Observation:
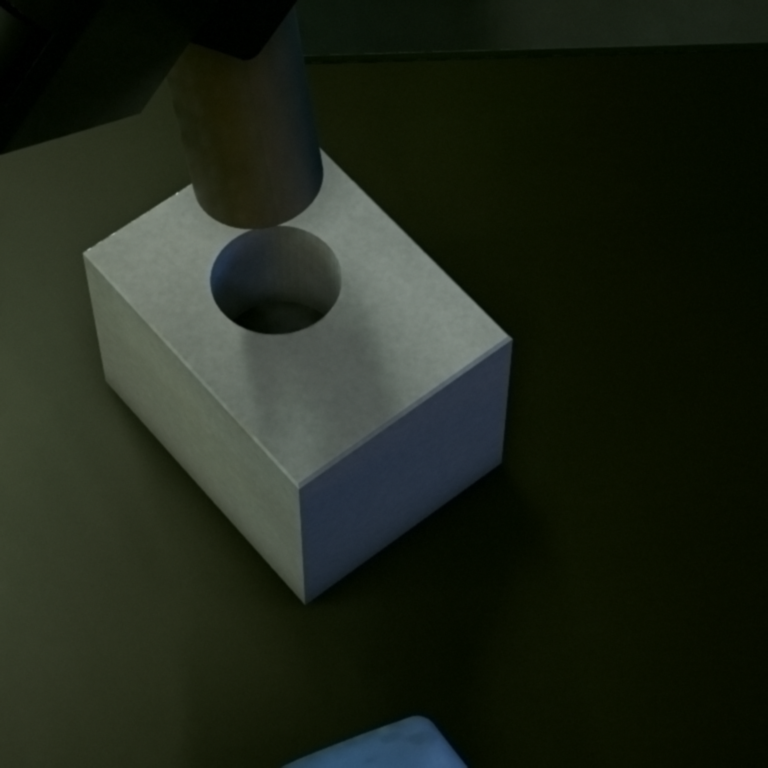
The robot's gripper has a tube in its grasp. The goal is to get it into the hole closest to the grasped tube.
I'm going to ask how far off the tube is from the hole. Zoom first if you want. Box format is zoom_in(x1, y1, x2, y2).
zoom_in(20, 0, 490, 470)
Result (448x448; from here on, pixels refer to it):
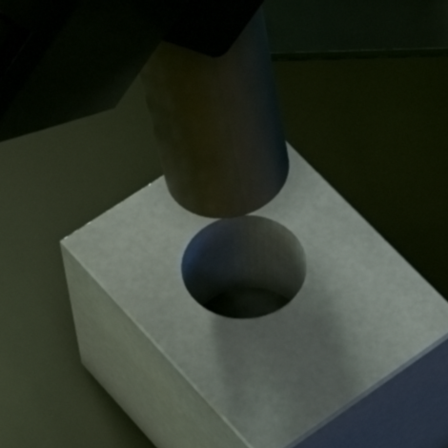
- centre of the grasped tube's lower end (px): (227, 170)
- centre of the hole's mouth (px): (244, 266)
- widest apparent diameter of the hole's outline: 126 px
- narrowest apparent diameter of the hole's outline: 103 px
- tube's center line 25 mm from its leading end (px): (209, 84)
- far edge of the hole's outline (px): (240, 215)
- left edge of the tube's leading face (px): (165, 178)
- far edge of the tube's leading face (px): (224, 123)
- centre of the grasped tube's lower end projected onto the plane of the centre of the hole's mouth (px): (233, 258)
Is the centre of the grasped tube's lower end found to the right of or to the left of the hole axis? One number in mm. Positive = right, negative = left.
-2.1
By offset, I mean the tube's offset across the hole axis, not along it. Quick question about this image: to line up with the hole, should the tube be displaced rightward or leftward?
It should be displaced rightward.
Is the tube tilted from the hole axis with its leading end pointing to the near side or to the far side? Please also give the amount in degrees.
near side, 4°
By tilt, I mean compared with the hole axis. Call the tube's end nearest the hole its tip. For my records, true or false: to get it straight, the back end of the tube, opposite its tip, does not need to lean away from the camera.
True
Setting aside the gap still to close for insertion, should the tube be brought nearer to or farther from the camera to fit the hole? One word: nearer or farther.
nearer
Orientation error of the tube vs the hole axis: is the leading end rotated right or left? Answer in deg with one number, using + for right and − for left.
5
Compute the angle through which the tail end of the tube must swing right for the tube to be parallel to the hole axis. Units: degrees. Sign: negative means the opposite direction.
5
